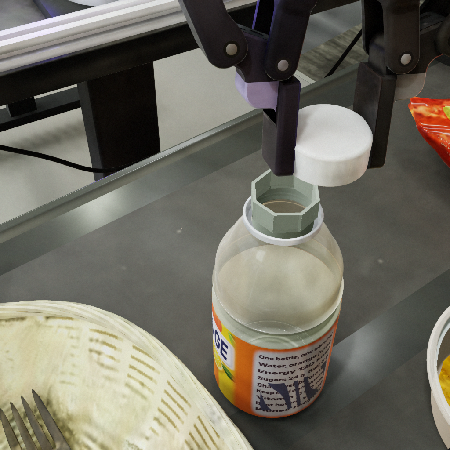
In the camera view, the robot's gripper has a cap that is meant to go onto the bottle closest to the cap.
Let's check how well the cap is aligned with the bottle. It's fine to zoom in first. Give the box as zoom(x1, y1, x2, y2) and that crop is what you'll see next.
zoom(220, 90, 430, 300)
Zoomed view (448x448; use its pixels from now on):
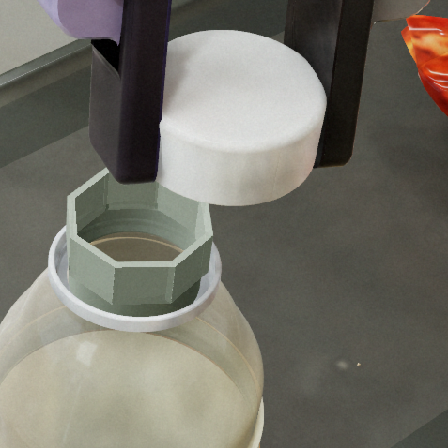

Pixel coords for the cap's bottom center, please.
(222, 143)

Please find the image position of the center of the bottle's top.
(139, 214)

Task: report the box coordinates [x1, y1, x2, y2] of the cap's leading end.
[131, 85, 315, 207]

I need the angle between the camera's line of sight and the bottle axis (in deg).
45.7

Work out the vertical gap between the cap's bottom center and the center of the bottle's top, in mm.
12.4

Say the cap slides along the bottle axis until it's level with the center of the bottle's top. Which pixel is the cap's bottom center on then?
(215, 191)

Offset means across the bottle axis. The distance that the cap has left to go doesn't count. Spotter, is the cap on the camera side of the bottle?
No

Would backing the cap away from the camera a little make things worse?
Yes

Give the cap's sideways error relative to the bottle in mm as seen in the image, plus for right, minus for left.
+13.5 mm

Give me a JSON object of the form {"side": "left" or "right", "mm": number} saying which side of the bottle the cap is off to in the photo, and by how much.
{"side": "right", "mm": 13.5}
